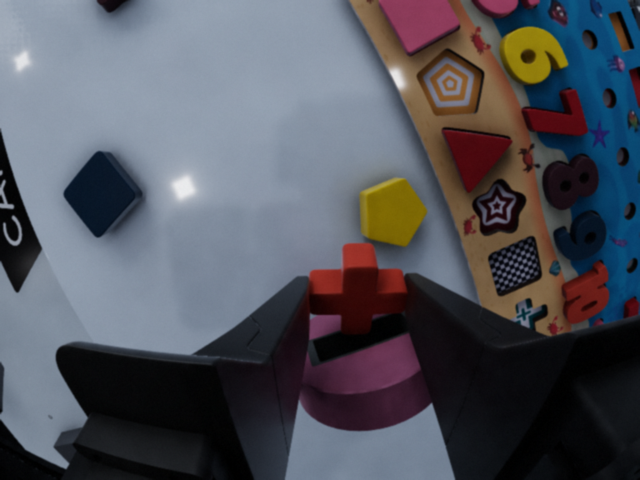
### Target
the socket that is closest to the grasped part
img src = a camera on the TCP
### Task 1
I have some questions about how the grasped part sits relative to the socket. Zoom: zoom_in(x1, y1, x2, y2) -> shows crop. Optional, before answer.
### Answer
zoom_in(260, 200, 490, 430)
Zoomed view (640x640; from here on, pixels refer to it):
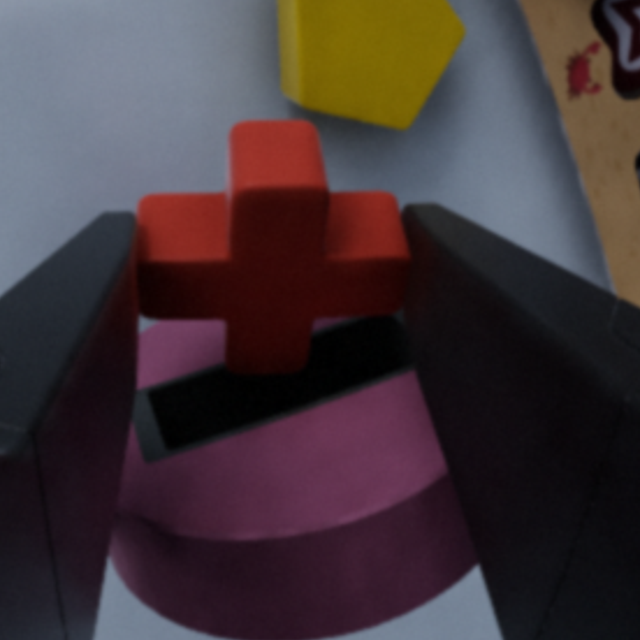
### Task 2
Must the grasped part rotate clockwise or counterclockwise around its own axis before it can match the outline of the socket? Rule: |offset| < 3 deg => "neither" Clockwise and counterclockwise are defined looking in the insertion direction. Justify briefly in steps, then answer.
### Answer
Across its leading end, its midline runs from (224, 341) to (301, 340)
Matched to the socket, that would run from (226, 349) to (298, 333)
So it's rolled about 15° clockwise
=> counterclockwise
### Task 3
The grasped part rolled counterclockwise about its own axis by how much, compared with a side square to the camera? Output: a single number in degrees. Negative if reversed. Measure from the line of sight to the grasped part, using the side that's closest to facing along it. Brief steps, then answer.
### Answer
Across its leading end, its midline runs from (224, 341) to (301, 340)
Square to the camera, that would run from (224, 338) to (301, 344)
So it's rolled about 7° counterclockwise
=> 7
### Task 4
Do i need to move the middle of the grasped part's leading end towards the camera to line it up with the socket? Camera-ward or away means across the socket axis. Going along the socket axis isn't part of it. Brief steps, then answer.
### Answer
Leading end at (263, 341), socket at (286, 377)
Gap along the axis ≈ 3.8 mm
Pushed straight in, it lands at (268, 364)
Its miss has a component of 16.1 px away from the camera
Scale that way ≈ 3.93 px/mm
Offset = 16.1 / 3.93 = 4.1 mm
=> yes
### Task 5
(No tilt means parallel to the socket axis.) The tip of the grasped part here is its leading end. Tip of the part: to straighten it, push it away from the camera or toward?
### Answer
Toward
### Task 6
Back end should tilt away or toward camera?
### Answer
away
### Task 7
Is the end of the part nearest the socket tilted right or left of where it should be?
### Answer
left
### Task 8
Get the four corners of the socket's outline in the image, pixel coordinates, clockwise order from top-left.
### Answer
(146, 392), (386, 309), (433, 356), (166, 451)
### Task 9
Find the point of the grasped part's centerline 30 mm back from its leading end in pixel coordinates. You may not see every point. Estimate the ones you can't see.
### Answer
(276, 170)
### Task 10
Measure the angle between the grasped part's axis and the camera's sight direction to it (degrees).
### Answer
40 deg
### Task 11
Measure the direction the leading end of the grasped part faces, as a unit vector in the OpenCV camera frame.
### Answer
[0.02, 0.81, 0.59]
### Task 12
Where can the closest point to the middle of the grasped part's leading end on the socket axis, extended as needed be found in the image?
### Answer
(280, 353)
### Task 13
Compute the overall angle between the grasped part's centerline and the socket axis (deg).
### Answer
24 deg
